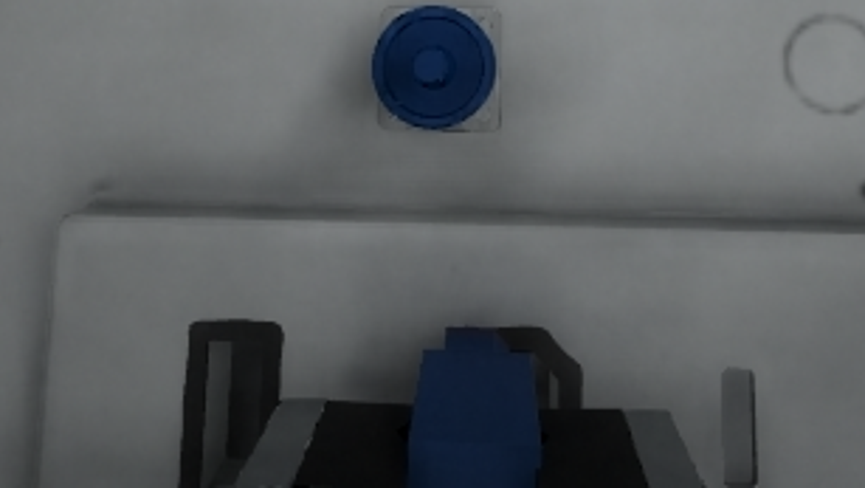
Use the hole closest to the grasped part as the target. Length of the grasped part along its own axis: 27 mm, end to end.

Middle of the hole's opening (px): (519, 427)
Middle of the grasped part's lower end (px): (476, 394)
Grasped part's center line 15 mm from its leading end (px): (474, 473)
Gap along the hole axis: 1 mm
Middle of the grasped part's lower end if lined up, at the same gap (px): (520, 431)
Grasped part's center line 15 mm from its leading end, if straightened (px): (476, 455)
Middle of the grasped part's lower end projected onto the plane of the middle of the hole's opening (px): (476, 390)
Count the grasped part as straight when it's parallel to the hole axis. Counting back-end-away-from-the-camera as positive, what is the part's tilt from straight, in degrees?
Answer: 7 degrees
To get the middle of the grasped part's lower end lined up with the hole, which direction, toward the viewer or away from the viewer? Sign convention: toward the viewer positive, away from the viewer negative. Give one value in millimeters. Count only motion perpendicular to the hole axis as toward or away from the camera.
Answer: -5
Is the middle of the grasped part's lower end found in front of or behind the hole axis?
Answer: In front
